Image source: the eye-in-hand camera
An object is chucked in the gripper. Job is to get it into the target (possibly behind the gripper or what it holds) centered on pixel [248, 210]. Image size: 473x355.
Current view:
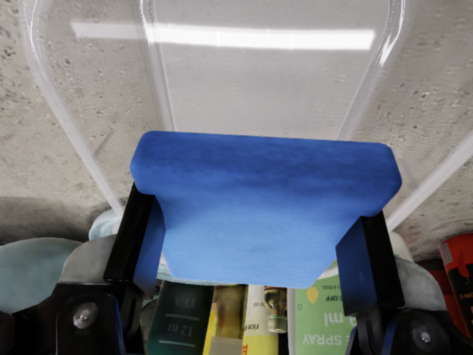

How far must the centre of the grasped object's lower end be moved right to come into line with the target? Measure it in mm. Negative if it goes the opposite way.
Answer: -0.3
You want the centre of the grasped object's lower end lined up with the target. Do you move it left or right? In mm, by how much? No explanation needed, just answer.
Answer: left, 0.3 mm
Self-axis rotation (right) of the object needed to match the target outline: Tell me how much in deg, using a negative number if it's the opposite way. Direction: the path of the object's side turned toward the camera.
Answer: -1
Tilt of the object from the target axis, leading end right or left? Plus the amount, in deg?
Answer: left, 1°
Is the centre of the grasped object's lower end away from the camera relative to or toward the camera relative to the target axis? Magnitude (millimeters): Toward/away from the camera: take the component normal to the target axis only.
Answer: toward, 6.2 mm
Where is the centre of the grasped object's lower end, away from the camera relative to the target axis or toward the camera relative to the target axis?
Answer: toward
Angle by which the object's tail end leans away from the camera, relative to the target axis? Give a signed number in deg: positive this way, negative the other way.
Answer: -1
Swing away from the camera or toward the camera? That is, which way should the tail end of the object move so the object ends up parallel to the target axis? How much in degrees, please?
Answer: away, 1°
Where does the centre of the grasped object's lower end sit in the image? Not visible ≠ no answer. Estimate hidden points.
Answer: (249, 210)
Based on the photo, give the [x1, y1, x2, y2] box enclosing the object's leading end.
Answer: [142, 115, 387, 260]
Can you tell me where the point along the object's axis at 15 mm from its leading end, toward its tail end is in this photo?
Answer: (246, 245)
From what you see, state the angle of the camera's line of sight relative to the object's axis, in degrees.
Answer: 59°
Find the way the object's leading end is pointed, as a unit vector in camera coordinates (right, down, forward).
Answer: [0.08, -0.79, 0.61]
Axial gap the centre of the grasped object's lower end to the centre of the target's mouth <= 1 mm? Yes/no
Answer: no
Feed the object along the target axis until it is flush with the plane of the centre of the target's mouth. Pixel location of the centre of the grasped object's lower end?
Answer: (249, 202)
